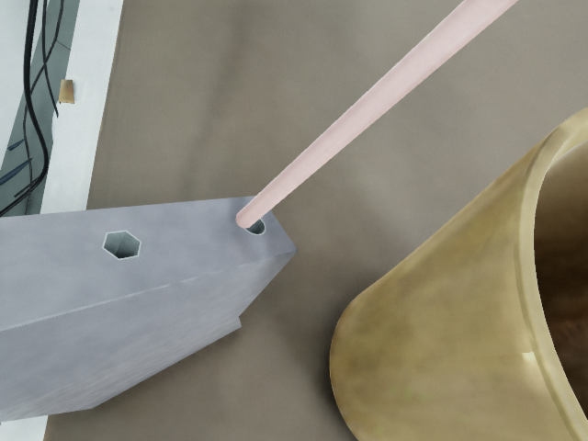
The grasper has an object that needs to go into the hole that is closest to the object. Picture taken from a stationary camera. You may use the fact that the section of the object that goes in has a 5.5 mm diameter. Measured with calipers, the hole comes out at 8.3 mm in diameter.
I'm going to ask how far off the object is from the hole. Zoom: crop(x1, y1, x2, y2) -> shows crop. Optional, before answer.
crop(170, 130, 310, 270)
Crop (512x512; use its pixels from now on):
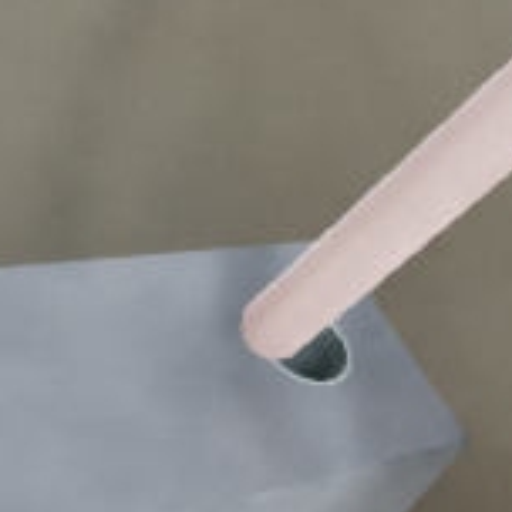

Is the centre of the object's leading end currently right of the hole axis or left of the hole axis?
left

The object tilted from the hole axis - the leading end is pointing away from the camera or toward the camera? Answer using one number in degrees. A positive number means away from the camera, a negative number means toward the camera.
+4

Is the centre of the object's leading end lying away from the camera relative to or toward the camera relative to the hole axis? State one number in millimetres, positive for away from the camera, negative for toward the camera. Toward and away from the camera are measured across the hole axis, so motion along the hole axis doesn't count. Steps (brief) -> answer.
Leading end at (261, 338), hole at (304, 343)
Gap along the axis ≈ 3.8 mm
Pushed straight in, it lands at (239, 368)
Its miss has a component of 57.9 px toward the camera
Scale that way ≈ 7.71 px/mm
Offset = 57.9 / 7.71 = 7.5 mm
So: -7.5
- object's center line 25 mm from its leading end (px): (463, 159)
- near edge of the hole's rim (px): (286, 368)
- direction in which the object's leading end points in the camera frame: [-0.63, 0.49, 0.60]
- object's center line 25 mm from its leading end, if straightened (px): (424, 109)
